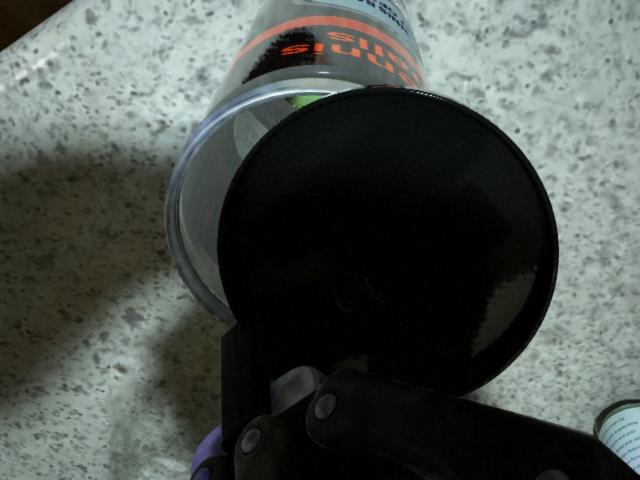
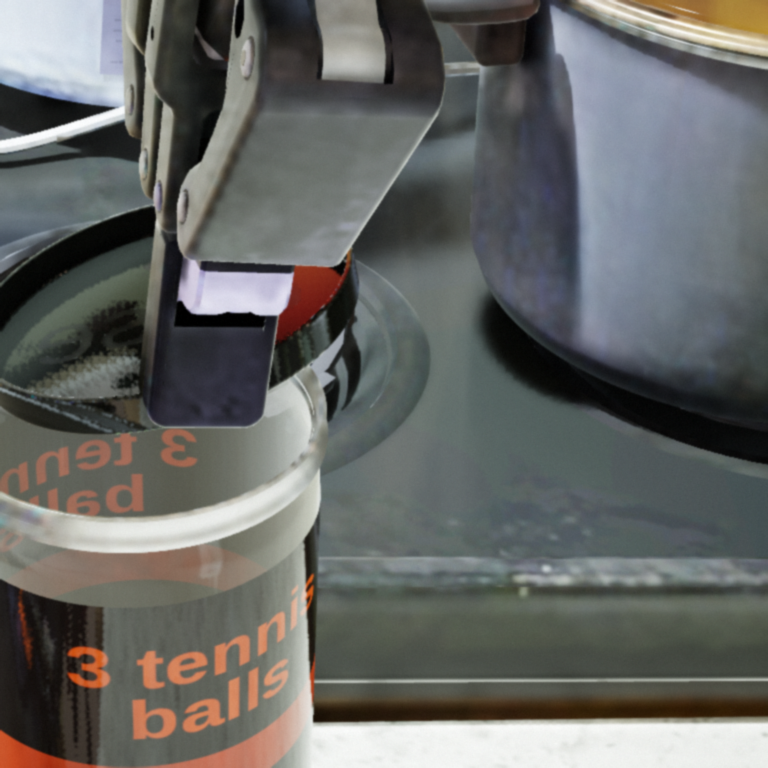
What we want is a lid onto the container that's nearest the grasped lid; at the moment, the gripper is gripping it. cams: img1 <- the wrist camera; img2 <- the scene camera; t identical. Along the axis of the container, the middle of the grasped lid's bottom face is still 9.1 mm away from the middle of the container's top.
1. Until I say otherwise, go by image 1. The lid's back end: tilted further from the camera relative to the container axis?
no
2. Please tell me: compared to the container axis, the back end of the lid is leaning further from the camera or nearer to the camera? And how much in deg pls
13 degrees nearer
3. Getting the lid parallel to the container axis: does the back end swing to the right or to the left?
right
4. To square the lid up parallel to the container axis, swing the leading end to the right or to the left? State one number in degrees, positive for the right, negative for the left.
-6
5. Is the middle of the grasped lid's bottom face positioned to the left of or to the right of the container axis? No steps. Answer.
right
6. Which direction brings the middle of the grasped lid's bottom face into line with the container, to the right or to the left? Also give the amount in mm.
16.9 mm left
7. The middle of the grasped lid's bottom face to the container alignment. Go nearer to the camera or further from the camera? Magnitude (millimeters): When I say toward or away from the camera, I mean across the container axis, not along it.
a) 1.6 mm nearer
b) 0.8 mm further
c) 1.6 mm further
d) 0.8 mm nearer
c
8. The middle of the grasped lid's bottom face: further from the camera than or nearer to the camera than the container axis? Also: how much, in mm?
1.6 mm nearer
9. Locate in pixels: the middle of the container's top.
(314, 236)
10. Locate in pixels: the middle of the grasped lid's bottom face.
(384, 249)
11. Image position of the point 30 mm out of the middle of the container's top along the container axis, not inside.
(308, 305)
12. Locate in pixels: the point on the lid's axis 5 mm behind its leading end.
(382, 256)
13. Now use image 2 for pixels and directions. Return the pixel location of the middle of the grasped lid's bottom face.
(171, 323)
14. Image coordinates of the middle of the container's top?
(132, 404)
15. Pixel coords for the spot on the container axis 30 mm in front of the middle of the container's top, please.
(129, 271)
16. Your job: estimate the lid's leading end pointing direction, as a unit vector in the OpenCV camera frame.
[0.20, 0.82, 0.53]
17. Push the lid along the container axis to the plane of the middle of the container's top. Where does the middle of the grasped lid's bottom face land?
(172, 361)
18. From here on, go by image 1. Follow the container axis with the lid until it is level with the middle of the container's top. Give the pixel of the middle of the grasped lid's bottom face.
(382, 231)
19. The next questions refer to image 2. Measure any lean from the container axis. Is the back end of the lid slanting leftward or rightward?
It slants leftward.
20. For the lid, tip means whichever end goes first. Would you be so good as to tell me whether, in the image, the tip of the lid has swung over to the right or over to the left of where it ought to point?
It has swung 14° over to the right.
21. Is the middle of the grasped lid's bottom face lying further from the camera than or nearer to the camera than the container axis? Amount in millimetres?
14.9 mm further
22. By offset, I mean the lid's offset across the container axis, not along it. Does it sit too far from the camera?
Yes.
